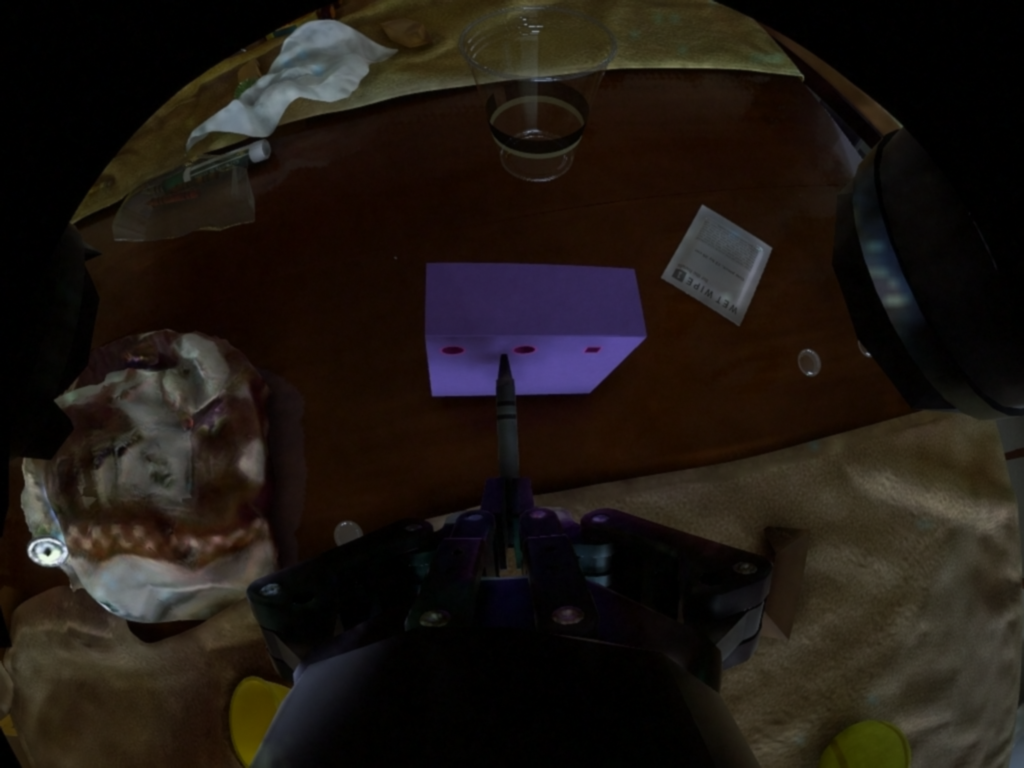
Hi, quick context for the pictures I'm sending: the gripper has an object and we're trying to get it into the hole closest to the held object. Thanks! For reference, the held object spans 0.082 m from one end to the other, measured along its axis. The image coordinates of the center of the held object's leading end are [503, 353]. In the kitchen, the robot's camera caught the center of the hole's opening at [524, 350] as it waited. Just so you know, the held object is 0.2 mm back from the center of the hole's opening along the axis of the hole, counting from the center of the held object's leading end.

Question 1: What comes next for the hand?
Shift the object 8.9 mm to the right and 2.1 mm nearer to the camera. Then guide it straight in.

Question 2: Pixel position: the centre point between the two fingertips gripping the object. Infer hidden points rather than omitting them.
[510, 501]

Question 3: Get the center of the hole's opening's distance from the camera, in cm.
19.7 cm

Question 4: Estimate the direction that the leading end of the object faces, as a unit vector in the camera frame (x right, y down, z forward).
[-0.05, -0.96, 0.27]

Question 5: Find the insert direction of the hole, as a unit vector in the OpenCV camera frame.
[-0.06, -0.95, 0.29]

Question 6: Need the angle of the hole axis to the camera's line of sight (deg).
69°

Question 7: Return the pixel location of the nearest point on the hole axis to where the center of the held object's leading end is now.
[524, 350]

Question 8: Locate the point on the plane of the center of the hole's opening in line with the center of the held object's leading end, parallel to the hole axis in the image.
[503, 353]
